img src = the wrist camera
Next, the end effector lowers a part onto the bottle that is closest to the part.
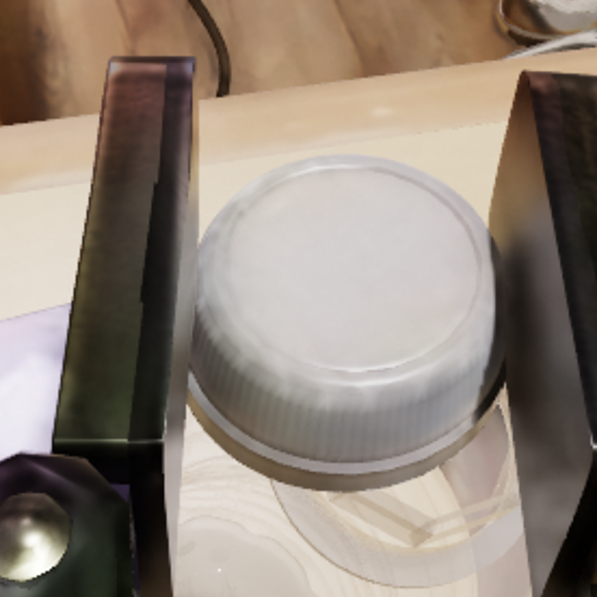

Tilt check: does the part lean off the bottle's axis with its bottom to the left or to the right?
right
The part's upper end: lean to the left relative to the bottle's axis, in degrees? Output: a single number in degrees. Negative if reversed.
8
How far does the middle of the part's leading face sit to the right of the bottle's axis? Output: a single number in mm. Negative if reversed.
-12.9
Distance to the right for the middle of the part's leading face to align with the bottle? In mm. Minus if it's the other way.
12.9
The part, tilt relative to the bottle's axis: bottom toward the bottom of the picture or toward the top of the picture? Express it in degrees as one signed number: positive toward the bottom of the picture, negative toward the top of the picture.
14
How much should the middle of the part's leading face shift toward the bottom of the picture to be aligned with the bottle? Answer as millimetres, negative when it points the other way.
0.4
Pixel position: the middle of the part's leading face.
[341, 339]
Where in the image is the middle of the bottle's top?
[432, 404]
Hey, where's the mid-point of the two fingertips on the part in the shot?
[347, 140]
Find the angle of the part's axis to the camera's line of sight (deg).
34°
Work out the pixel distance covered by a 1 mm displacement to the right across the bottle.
9.5
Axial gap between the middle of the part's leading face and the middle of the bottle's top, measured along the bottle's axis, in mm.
15.5 mm
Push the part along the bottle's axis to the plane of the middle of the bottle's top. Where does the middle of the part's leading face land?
[308, 392]
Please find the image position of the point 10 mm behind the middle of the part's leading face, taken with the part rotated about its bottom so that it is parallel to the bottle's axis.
[368, 298]
